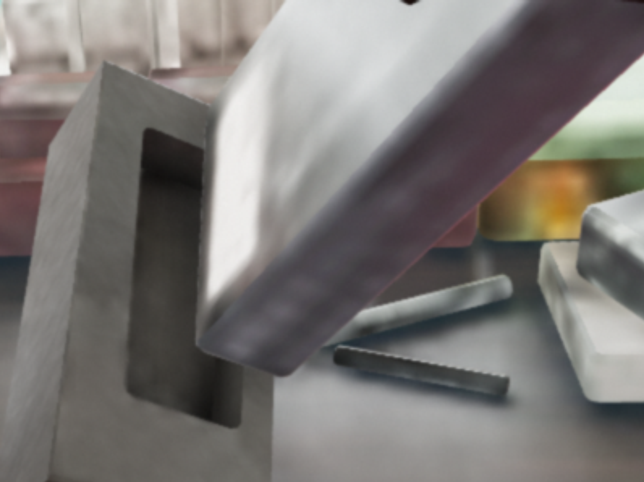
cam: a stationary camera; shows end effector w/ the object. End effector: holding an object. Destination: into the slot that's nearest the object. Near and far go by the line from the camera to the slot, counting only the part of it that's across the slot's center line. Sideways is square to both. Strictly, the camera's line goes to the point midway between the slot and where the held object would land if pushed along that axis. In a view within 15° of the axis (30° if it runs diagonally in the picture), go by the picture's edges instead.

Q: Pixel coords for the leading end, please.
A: (241, 241)
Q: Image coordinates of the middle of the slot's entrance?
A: (189, 269)
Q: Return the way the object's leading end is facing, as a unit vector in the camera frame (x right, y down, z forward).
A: [-0.43, 0.46, 0.78]
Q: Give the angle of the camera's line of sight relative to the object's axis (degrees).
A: 47°
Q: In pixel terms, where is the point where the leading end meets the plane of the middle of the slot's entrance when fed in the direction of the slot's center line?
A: (212, 272)
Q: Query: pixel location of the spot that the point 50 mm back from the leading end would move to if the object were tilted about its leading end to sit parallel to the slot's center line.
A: (420, 46)
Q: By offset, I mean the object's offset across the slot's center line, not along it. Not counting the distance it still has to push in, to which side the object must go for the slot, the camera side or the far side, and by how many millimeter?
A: To the camera side, 3 mm.
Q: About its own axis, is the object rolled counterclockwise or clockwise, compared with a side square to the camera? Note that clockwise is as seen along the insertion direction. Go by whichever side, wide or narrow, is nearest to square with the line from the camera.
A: counterclockwise
